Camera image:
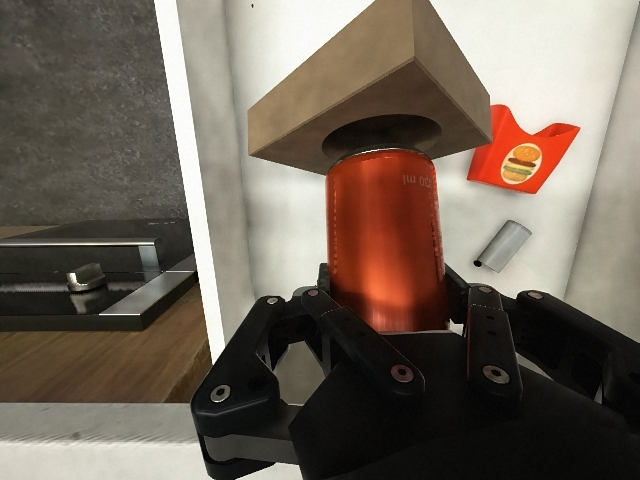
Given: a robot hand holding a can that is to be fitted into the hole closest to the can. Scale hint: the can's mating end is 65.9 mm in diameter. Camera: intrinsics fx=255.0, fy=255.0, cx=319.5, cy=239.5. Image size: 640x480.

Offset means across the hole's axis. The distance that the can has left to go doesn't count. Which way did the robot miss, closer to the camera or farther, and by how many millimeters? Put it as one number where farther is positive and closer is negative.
+12.1 mm

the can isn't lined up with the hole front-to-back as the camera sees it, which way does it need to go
forward, toward the camera

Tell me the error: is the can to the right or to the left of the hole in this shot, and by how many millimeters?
To the left, 1.7 millimeters

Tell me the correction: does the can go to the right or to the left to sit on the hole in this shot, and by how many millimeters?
To the right, 1.7 millimeters

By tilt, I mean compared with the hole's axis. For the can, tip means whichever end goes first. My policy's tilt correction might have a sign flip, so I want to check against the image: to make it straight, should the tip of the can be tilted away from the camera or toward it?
The tip should be tilted toward the camera.
